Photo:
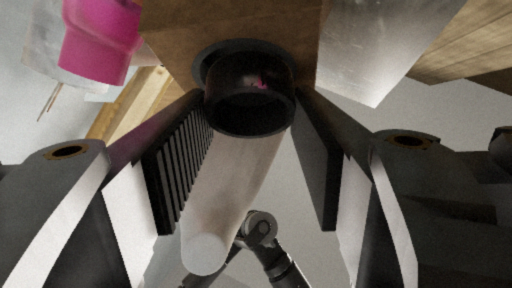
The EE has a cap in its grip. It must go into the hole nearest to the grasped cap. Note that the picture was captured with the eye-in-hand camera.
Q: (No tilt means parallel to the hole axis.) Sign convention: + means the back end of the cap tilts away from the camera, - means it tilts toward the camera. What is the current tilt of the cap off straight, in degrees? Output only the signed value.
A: -6
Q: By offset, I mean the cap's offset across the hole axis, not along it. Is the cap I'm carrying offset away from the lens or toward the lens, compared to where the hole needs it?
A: It's offset toward the lens.
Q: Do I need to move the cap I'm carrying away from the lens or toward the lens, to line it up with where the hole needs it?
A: I need to move it away from the lens.
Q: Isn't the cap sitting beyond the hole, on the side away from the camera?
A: No
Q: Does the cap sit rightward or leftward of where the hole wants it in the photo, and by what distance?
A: Rightward, 2.1 mm
